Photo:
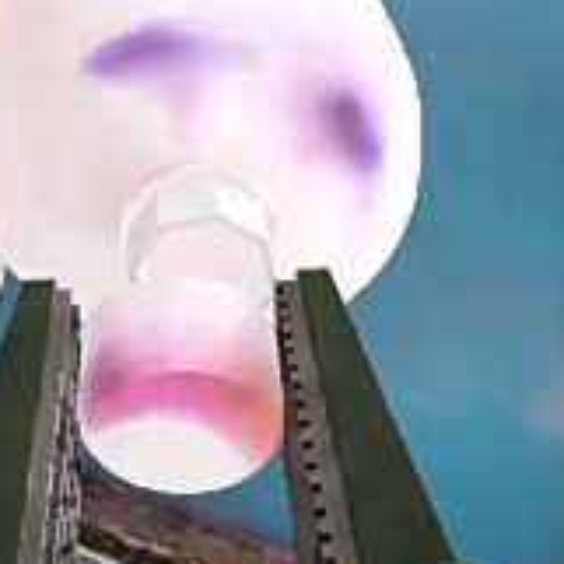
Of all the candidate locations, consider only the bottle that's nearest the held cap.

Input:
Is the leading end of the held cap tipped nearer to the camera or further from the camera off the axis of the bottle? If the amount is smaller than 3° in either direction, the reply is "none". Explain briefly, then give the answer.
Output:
If it were straight, the held cap would be seen about 32° from end-on
It's seen about 46° from end-on
Its back end leans 46 - 32 = 14° further from the camera, so its leading end points nearer to the camera
Answer: Nearer
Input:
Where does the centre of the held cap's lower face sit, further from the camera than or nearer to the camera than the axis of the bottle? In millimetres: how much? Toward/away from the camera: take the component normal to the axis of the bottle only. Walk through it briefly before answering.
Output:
Leading end at (178, 346), bottle at (202, 281)
Gap along the axis ≈ 12.3 mm
Pushed straight on, it lands at (176, 301)
Its miss has a component of 18.1 px further from the camera
Scale that way ≈ 5.99 px/mm
Offset = 18.1 / 5.99 = 3.0 mm
Answer: 3.0 mm further
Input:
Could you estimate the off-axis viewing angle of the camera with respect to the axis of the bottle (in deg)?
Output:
30
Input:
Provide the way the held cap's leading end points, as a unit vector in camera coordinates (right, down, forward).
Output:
[0.00, -0.59, 0.80]
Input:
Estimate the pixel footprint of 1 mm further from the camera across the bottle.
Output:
6.0
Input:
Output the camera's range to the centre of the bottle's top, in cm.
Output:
21.5 cm
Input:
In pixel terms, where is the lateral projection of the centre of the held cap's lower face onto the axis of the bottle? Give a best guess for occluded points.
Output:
(206, 326)
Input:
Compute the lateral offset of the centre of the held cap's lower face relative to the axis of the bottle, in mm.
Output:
5.1
